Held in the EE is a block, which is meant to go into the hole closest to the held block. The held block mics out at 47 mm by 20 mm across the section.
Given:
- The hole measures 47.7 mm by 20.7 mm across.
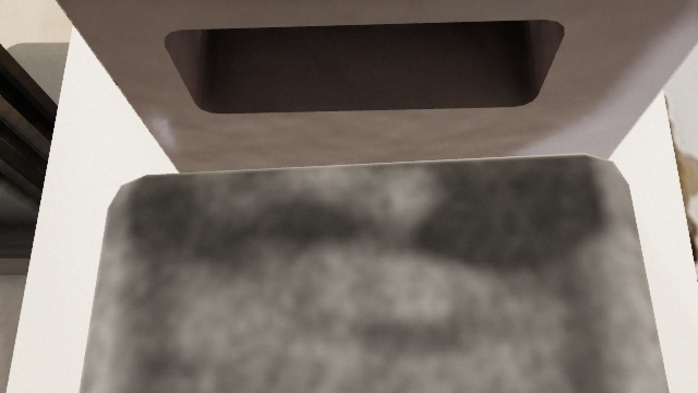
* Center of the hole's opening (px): (363, 72)
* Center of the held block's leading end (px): (366, 198)
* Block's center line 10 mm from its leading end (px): (367, 293)
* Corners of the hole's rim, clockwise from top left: (156, 30), (571, 18), (533, 106), (200, 114)
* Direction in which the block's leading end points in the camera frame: [0.00, -0.91, 0.41]
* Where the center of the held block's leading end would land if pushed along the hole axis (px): (363, 18)
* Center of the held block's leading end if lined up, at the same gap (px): (365, 233)

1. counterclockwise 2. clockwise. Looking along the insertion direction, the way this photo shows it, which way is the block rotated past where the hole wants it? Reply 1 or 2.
1

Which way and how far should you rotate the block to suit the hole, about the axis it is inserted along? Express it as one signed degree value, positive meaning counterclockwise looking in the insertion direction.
-3.2°

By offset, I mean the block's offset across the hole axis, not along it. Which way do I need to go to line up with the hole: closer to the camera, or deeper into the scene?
Deeper into the scene.

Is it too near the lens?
Yes

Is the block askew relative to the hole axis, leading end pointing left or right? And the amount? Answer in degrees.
Left, 0.2°

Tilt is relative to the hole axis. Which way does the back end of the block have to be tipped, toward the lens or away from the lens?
Away from the lens

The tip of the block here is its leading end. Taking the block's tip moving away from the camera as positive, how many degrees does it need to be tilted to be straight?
-3.4°
